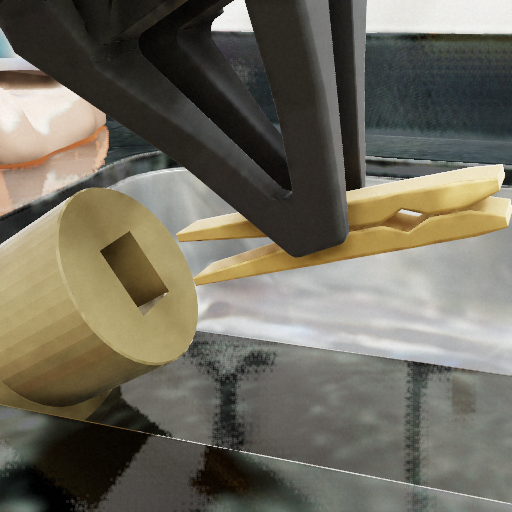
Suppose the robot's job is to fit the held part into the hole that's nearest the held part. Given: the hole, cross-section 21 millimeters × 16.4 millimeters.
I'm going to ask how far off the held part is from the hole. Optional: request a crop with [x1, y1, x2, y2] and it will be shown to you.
[80, 160, 310, 390]
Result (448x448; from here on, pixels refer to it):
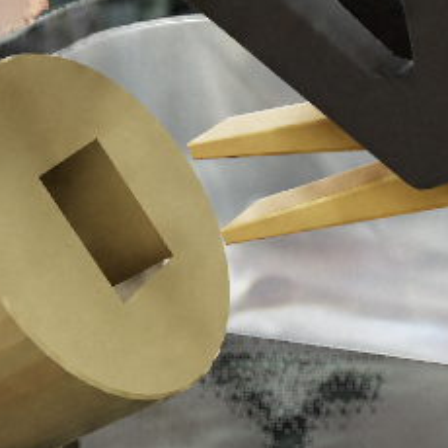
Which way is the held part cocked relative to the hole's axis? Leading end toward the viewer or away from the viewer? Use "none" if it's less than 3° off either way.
away
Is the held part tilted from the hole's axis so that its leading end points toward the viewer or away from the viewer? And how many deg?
away, 9.2°
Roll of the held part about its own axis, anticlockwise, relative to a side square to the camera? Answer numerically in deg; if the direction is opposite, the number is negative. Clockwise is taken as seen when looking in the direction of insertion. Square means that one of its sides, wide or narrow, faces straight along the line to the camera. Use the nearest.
16.2
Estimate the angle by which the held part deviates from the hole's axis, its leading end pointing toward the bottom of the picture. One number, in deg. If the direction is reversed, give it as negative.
-14.2
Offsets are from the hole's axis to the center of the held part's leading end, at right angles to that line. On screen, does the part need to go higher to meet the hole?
Yes
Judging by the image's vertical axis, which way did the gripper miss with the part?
Down
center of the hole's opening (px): (109, 218)
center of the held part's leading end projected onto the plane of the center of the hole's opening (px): (129, 233)
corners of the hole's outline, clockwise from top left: (38, 176), (96, 138), (173, 255), (123, 304)
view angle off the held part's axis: 51.9°
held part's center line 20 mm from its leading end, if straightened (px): (343, 117)
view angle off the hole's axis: 53.6°
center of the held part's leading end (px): (226, 180)
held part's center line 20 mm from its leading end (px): (347, 158)
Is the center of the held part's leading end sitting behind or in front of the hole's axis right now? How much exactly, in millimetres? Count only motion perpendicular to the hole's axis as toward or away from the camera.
behind, 2.4 mm
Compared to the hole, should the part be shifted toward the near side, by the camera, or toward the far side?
Toward the near side, 2.4 mm.
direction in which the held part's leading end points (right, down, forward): [-0.83, 0.14, 0.54]
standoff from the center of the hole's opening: 18.6 mm
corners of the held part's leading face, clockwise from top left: (186, 144), (228, 117), (264, 214), (225, 245)
